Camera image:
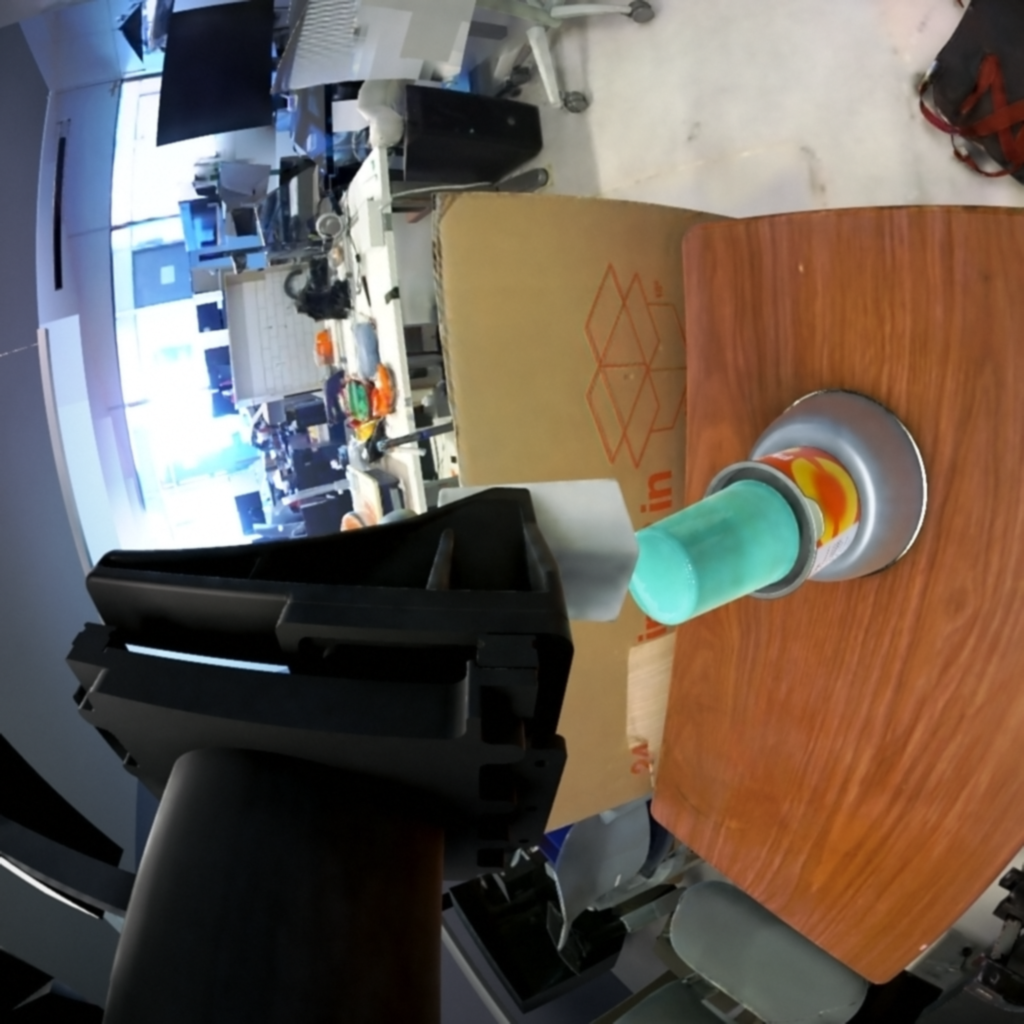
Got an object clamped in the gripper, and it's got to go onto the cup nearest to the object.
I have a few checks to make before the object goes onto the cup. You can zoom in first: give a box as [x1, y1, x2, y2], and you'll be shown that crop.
[440, 370, 780, 710]
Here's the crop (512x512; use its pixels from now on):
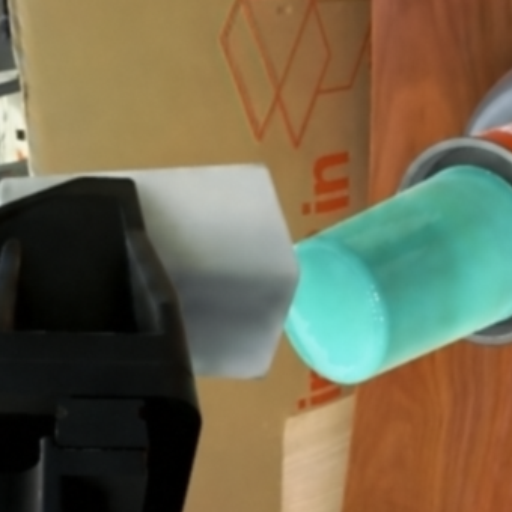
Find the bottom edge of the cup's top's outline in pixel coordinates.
(353, 384)
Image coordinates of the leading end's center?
(267, 271)
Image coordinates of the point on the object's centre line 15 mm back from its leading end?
(200, 271)
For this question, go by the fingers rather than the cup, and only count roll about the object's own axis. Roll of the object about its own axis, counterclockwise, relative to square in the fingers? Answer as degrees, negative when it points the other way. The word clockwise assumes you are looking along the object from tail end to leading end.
-9
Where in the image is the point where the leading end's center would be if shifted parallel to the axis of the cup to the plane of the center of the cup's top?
(333, 246)
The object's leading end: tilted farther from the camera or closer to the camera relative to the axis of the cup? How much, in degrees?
20° closer
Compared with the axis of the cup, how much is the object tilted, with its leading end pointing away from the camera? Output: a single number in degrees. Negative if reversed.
-20
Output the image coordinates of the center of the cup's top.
(326, 313)
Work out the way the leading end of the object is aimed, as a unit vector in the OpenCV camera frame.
[1.00, 0.01, 0.08]
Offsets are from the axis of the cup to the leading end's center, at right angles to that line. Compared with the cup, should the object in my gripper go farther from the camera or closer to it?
It should go farther from the camera.
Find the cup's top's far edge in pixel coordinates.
(281, 329)
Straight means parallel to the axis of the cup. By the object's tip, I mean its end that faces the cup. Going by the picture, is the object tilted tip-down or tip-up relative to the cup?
tip-down
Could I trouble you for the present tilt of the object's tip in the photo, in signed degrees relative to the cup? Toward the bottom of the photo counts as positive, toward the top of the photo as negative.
+20°
